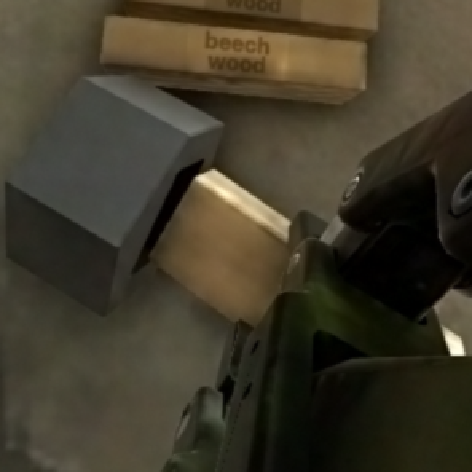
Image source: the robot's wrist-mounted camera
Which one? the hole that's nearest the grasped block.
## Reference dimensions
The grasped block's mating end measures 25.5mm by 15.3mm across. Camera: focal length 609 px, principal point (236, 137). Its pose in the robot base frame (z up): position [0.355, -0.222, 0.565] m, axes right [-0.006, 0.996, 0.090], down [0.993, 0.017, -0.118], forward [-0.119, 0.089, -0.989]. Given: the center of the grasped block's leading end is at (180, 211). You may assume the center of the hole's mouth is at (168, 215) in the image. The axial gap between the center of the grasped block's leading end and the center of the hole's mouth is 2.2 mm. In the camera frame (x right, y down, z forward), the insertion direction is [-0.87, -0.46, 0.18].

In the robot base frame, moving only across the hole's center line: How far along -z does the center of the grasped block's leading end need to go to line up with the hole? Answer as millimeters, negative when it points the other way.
0

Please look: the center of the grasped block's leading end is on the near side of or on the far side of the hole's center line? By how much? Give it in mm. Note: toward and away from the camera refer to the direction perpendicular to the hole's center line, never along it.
0 mm

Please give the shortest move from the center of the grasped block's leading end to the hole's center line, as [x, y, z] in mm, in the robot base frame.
[2.1, -1.2, 0.3]

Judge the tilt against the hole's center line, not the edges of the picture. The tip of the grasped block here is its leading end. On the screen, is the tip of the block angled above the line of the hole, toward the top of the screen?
Yes

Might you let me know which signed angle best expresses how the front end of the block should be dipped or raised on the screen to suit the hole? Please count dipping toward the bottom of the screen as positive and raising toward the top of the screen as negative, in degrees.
+4°

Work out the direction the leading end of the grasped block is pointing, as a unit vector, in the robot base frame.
[-0.54, -0.82, -0.19]

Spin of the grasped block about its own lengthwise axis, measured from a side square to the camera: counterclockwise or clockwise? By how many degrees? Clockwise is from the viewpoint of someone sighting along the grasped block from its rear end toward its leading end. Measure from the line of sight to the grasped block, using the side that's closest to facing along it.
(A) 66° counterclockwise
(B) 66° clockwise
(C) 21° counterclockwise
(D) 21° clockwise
C
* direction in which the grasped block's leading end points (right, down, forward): [-0.83, -0.53, 0.18]
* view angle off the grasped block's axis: 79°
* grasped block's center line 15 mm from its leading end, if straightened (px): (231, 240)
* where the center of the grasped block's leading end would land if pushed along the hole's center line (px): (173, 207)
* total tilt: 4°
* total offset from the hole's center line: 2 mm
